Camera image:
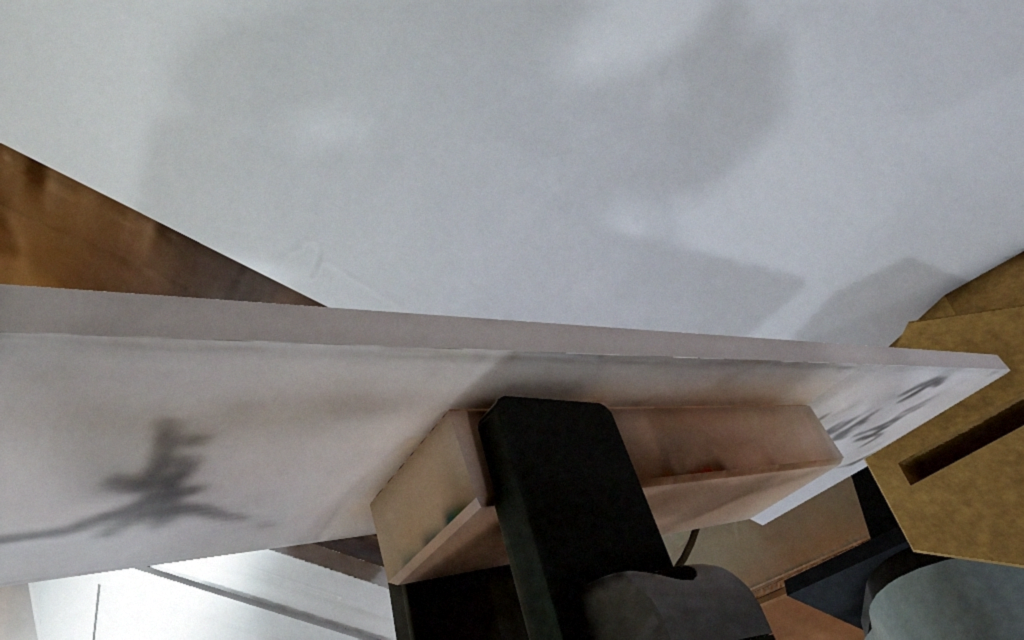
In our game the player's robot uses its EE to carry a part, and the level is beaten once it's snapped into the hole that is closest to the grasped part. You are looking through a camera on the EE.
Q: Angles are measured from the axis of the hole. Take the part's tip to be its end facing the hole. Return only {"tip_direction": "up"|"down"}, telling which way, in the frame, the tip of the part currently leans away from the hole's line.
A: {"tip_direction": "up"}
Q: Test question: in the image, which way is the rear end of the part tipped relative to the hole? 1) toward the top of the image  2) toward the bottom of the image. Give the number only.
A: 2
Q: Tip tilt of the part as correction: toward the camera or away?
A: As correction, the tip should be tilted 10° toward the camera.
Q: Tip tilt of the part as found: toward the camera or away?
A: As found, the tip is tilted 10° away from the camera.
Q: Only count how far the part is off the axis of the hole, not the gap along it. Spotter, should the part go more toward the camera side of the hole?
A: Yes
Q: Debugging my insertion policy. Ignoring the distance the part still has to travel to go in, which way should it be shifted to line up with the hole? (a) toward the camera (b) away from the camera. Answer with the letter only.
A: a
